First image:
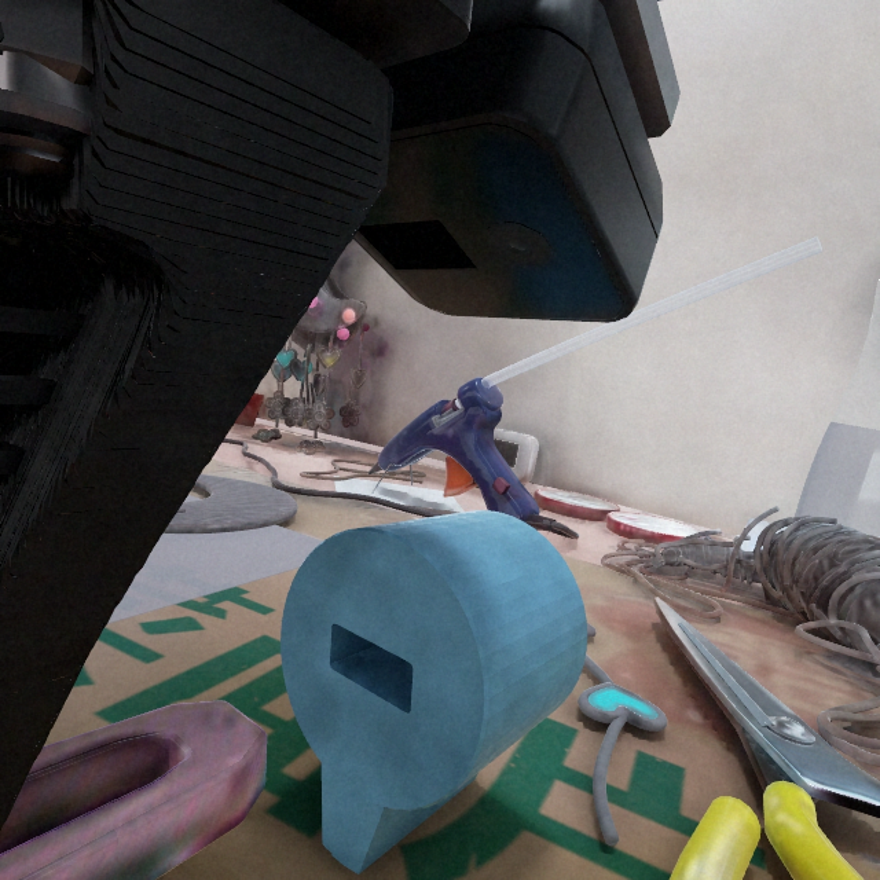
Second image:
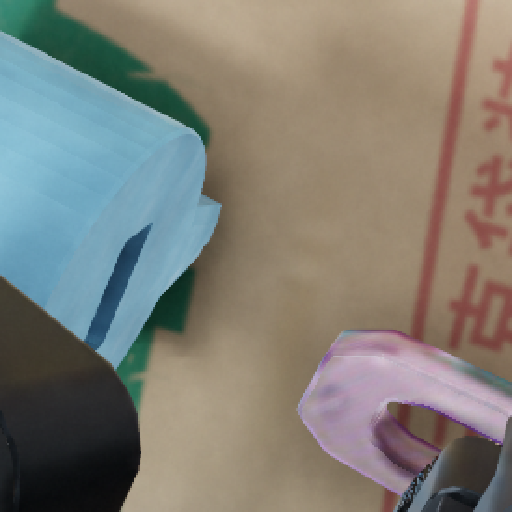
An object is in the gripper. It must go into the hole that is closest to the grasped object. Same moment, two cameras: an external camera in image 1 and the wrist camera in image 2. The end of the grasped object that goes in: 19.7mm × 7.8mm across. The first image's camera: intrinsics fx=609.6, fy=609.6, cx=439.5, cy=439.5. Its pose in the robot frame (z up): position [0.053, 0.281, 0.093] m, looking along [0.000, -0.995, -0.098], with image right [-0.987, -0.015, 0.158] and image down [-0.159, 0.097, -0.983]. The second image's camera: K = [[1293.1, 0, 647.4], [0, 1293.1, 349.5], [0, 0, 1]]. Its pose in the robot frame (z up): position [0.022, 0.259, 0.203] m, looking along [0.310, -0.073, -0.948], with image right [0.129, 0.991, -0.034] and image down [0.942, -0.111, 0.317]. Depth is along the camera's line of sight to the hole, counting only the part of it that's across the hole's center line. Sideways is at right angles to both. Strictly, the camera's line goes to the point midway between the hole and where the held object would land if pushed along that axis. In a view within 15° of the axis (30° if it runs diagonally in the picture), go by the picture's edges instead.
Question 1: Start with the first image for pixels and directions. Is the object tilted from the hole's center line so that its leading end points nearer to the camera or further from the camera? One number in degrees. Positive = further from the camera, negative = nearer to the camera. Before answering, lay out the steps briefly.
If it were straight, the object would be seen about 57° from end-on
It's seen about 59° from end-on
Its rear end leans 59 - 57 = 2° further from the camera, so its leading end points nearer to the camera
Answer: -2
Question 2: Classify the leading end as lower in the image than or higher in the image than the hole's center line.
Lower
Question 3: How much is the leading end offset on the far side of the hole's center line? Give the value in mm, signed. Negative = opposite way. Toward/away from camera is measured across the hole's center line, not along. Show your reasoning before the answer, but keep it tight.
The first image: leading end at (246, 740), hole at (369, 666)
The second image: leading end at (318, 369), hole at (112, 295)
Let g be the gap along the axis, d the offset away from the first image's camera, and s the offset downward in the first image
s ≈ 2.8 mm
In the first image it looks 18.7 mm out along the axis: 0.72 g + 0.7 d - 0.01 s = 18.7
In the second image it looks 27.0 mm out along the axis: 0.97 g + 0.22 d + 0.1 s = 27.0
Solving: g = 28.0 mm, d = -2.1 mm
Answer: -2.1
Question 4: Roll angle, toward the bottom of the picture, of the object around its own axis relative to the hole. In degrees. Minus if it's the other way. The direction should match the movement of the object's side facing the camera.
-1
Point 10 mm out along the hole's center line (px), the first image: (327, 683)
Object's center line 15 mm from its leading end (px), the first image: (135, 791)
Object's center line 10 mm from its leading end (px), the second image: (385, 404)
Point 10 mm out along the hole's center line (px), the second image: (183, 330)
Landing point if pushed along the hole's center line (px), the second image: (124, 273)
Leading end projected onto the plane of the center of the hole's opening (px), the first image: (381, 678)
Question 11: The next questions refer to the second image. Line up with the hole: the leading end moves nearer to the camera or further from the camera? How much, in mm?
0.5 mm further
